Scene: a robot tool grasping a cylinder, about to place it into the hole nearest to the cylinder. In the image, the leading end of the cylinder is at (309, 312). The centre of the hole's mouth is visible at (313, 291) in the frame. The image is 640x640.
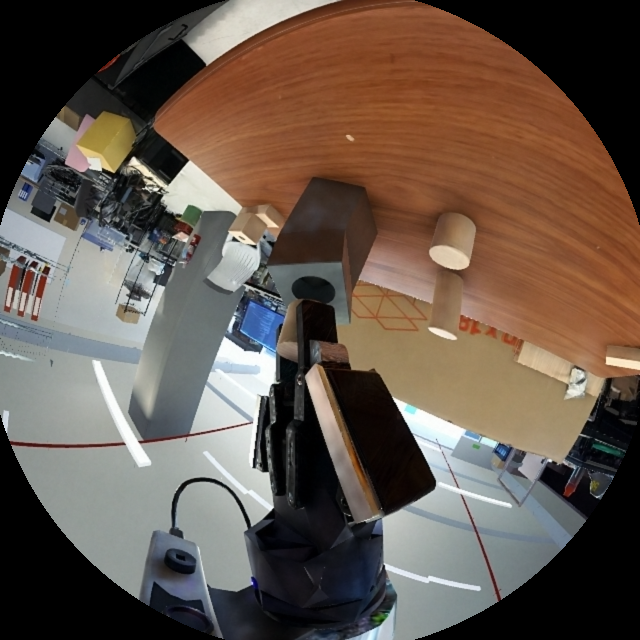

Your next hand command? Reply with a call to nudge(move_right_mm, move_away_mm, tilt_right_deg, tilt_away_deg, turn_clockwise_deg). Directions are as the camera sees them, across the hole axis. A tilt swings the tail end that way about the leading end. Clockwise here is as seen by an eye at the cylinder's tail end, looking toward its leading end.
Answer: nudge(-0.2, -5.1, 3, 1, 0)
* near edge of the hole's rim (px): (316, 276)
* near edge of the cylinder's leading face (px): (312, 299)
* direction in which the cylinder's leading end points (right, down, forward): [0.17, -0.82, 0.55]
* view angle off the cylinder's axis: 55 deg
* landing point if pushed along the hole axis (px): (312, 296)
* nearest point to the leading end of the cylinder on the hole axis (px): (310, 308)
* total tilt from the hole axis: 3 deg
